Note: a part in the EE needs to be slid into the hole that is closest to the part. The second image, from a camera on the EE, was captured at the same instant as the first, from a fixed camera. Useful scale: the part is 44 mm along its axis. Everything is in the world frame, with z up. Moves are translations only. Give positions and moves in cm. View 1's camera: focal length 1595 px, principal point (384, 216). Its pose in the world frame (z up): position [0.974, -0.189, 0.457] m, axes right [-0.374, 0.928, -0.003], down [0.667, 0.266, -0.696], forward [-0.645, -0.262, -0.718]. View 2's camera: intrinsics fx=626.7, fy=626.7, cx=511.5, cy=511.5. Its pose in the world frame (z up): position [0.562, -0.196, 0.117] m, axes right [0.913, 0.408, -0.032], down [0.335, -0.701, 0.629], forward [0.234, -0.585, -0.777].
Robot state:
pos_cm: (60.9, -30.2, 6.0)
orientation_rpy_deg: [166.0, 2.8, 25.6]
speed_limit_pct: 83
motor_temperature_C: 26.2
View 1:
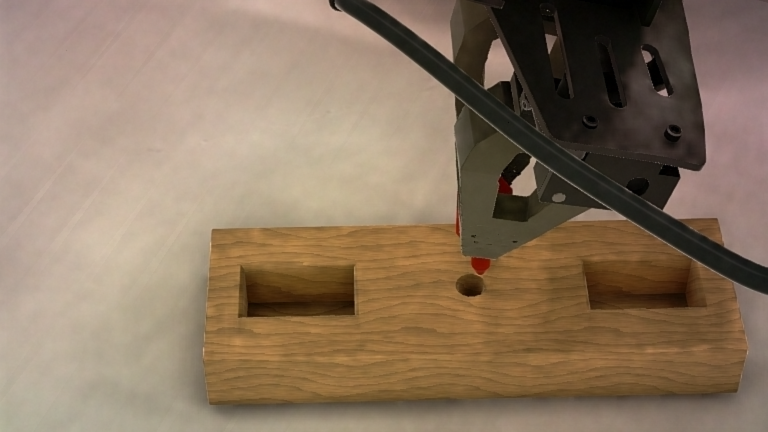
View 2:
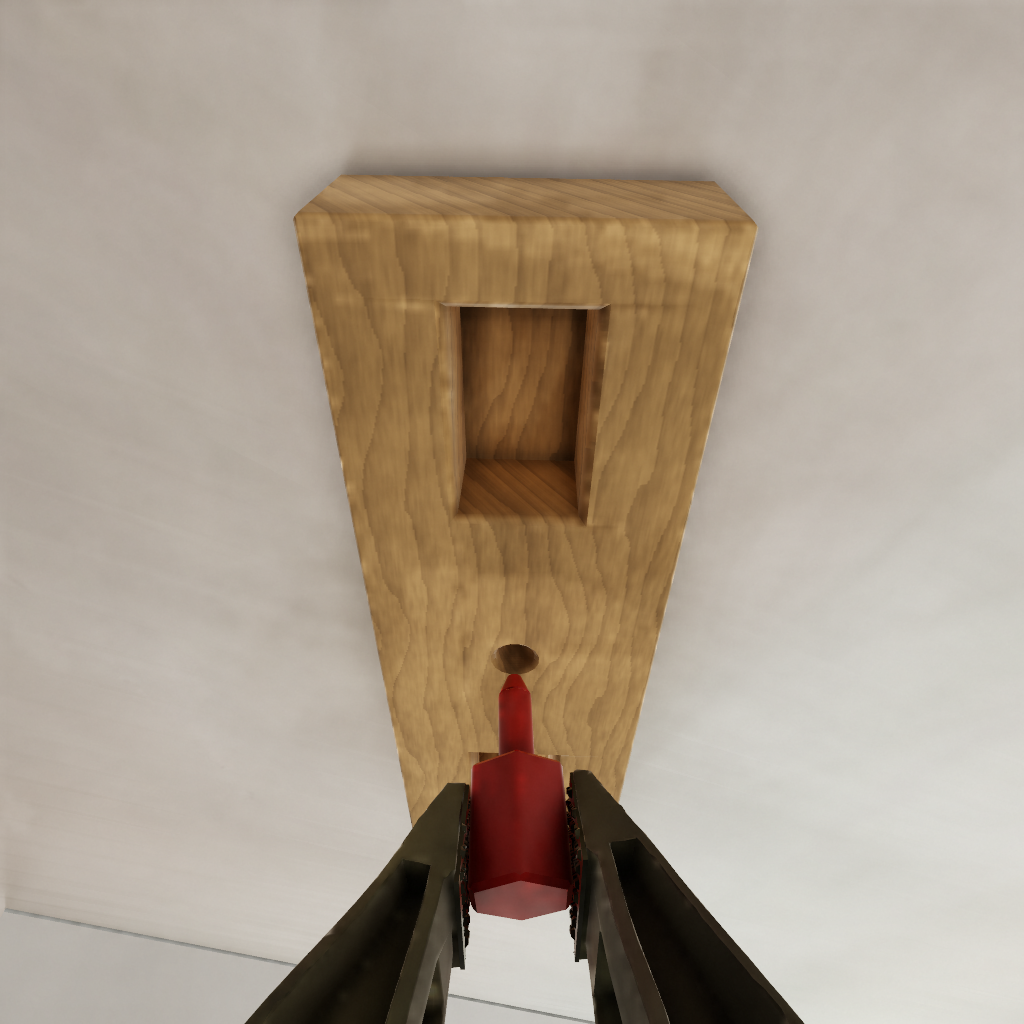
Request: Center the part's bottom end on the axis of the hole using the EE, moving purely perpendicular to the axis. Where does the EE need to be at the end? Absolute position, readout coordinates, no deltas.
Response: (61.0, -30.5, 6.0)
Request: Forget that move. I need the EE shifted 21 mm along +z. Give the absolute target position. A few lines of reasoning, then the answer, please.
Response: Now at (60.9, -30.2, 6.0)
Move by (0.0, 0.0, 2.1)
x: 60.9 + 0.0 = 60.9
y: -30.2 + 0.0 = -30.2
z: 6.0 + 2.1 = 8.1
So: (60.9, -30.2, 8.1)
